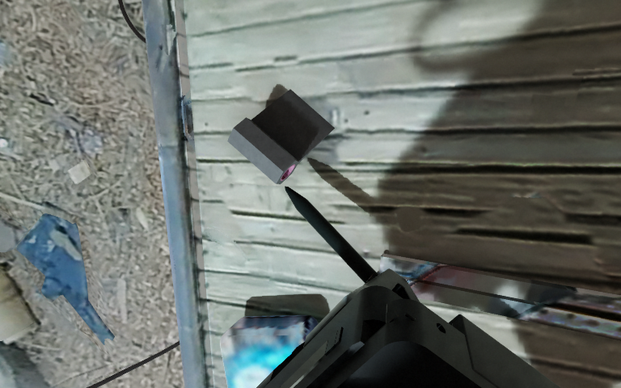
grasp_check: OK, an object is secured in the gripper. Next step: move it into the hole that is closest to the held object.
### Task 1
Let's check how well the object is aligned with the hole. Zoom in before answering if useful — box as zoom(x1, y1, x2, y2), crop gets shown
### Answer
zoom(270, 130, 370, 230)
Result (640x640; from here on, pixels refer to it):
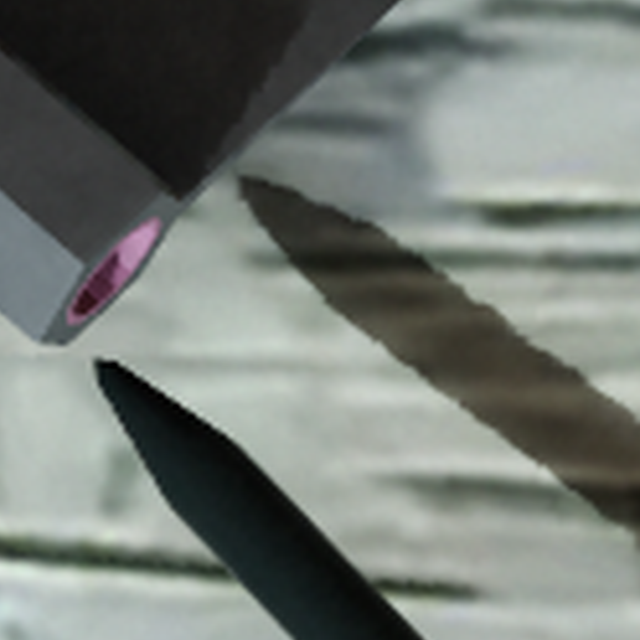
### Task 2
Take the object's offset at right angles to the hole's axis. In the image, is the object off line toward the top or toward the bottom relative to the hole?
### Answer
Toward the bottom
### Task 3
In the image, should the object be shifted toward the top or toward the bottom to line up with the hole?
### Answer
Toward the top
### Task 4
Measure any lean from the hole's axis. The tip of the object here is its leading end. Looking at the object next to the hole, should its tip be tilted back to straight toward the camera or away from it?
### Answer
Its tip should be tilted back toward the camera.
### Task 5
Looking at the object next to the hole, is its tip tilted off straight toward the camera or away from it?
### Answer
Its tip is tilted off away from the camera.
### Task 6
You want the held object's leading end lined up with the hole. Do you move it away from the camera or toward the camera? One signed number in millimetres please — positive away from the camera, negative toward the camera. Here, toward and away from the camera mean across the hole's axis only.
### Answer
-9.0
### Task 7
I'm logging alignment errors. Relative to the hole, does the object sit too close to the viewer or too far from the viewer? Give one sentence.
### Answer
It sits too far from the viewer.
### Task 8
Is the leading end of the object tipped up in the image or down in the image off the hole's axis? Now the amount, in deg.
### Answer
Up, 5 degrees
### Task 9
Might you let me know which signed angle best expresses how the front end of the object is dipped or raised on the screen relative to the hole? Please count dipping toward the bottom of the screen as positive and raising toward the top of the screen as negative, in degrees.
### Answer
-5°
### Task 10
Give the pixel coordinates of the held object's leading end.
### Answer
(91, 355)
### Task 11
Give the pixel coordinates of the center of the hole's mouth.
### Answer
(113, 271)
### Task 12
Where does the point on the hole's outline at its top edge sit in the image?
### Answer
(153, 226)
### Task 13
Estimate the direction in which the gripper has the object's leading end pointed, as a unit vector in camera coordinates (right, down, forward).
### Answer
[-0.66, -0.69, 0.31]
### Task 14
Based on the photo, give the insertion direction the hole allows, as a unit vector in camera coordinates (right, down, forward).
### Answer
[-0.74, -0.65, 0.14]
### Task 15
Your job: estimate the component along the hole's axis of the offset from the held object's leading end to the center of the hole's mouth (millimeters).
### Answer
1.2 mm
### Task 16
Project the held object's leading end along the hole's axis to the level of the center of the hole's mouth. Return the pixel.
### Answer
(80, 346)
